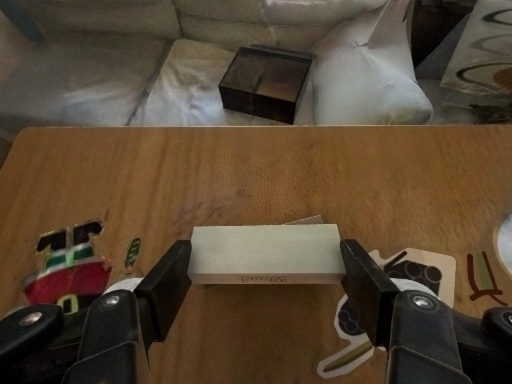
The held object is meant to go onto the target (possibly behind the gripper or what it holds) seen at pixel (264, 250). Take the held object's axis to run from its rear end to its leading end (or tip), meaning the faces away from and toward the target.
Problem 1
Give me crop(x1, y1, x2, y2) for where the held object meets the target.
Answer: crop(150, 104, 430, 384)
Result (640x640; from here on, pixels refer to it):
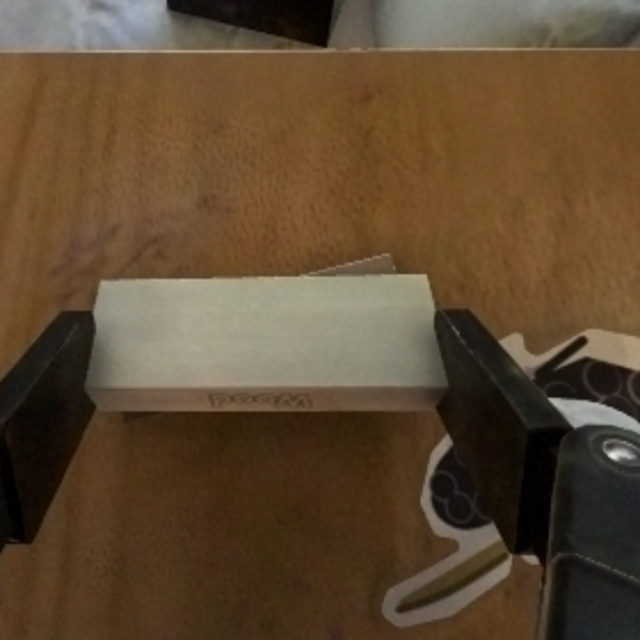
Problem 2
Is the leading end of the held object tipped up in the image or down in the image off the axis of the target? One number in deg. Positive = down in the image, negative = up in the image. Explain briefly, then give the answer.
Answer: Leading end at [262, 355]
10 mm back along its center line: [261, 337]
If it were straight, that would be at [262, 353]
The difference has a component of 16.2 px up in the image
At about 4.79 px/mm, that's 16.2 / 4.79 = 3.4 mm
Its rear end leans asin(3.4 / 10) = 20° that way, so its leading end points down in the image
Final answer: 20
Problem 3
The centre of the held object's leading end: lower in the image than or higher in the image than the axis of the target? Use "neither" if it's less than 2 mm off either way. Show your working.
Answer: Leading end at [262, 355], target at [262, 335]
Gap along the axis ≈ 6.6 mm
Pushed straight on, it lands at [263, 357]
Its miss has a component of 22.1 px down in the image
Scale that way ≈ 4.19 px/mm
Offset = 22.1 / 4.19 = 5.3 mm
Final answer: Lower
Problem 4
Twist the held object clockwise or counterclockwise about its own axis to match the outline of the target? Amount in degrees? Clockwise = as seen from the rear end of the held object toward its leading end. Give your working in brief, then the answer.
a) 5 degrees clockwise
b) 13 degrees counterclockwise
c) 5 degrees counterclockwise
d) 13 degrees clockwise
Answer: Across its leading end, its midline runs from [106, 357] to [425, 354]
Matched to the target, that would run from [103, 394] to [413, 319]
So it's rolled about 13° clockwise
Final answer: b
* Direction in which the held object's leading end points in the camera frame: [0.06, 0.64, 0.77]
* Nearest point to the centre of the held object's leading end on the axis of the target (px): [261, 332]
